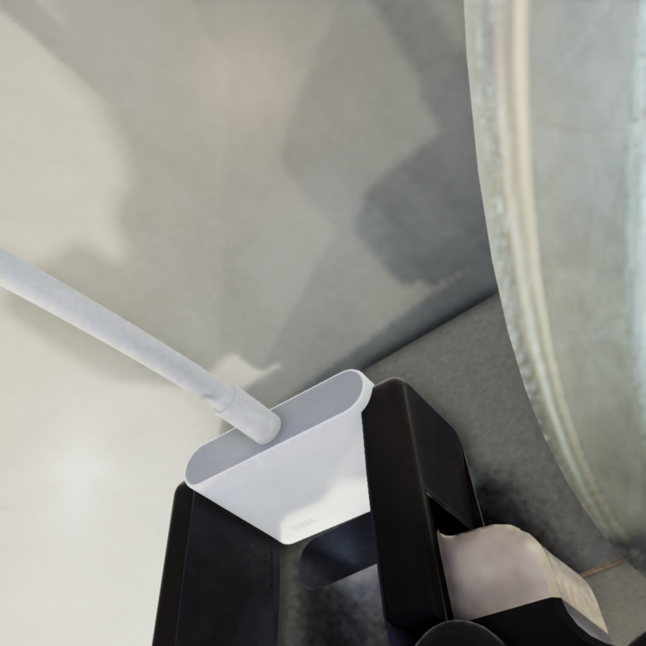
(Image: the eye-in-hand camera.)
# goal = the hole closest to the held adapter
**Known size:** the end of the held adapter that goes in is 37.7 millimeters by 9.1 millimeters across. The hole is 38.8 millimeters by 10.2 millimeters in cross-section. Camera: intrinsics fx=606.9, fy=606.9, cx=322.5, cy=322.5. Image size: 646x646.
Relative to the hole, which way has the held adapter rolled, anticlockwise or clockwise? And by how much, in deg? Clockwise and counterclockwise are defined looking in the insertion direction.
2 degrees clockwise

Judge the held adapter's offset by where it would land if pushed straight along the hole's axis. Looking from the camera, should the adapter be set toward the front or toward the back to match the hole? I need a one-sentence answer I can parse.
It should be set toward the front.

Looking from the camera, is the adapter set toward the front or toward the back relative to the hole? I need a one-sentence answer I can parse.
It is set toward the back.

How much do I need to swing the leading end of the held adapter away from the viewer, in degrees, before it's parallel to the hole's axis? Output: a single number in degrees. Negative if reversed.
-1

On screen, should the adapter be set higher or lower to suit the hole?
lower

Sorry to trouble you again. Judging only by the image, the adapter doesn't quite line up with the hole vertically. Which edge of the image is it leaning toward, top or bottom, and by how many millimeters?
Top, 2.6 mm

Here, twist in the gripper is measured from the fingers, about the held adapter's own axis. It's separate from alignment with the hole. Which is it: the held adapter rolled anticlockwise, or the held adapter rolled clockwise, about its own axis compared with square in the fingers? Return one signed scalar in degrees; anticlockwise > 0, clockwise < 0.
1

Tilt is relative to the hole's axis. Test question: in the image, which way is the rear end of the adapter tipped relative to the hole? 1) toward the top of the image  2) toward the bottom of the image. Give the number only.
1

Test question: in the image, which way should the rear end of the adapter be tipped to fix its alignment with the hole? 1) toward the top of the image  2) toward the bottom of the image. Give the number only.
2
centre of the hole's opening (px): (382, 532)
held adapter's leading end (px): (355, 496)
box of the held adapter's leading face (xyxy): [276, 446, 444, 543]
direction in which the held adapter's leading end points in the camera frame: [0.58, 0.59, 0.56]
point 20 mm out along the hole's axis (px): (315, 486)
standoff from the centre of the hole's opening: 4.1 mm
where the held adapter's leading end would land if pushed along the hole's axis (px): (368, 505)
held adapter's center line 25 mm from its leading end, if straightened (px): (268, 434)
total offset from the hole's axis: 6.9 mm
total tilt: 2 degrees
